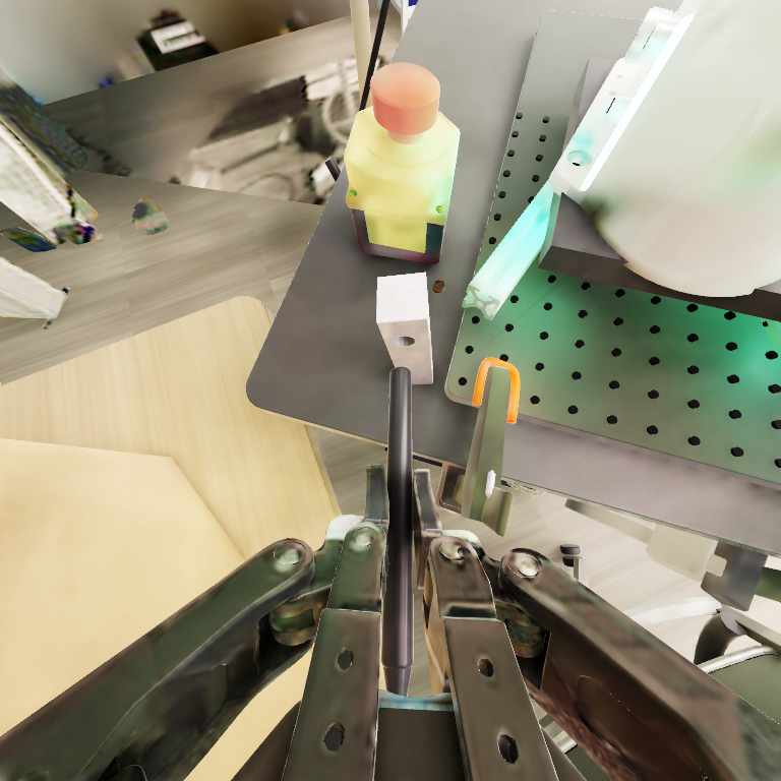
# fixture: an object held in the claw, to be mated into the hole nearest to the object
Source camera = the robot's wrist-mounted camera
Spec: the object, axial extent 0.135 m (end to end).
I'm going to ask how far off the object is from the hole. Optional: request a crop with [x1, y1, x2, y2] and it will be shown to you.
[340, 300, 480, 440]
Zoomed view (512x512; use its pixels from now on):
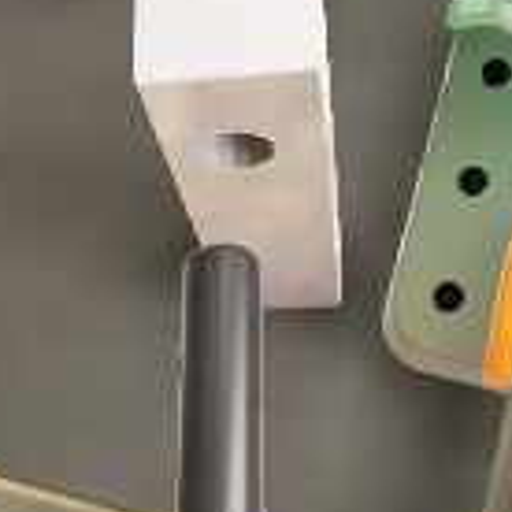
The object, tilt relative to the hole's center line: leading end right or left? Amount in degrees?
Right, 1°
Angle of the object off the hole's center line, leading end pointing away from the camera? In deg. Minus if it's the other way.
+12
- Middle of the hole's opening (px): [235, 151]
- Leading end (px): [223, 258]
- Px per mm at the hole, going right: 6.9
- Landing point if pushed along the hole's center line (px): [222, 159]
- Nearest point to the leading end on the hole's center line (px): [236, 251]
